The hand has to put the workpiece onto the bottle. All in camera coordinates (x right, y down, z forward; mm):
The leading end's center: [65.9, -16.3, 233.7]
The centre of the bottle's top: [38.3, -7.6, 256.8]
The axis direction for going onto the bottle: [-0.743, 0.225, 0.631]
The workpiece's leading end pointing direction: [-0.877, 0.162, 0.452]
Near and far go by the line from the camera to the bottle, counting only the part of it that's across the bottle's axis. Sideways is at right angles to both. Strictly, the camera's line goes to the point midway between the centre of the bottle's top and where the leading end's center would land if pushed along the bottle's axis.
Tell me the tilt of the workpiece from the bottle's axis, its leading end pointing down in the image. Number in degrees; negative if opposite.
-5

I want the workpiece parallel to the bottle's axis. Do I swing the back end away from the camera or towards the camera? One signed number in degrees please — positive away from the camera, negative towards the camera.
-12

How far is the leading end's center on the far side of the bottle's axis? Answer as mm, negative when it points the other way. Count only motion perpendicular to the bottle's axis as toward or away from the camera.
+0.3
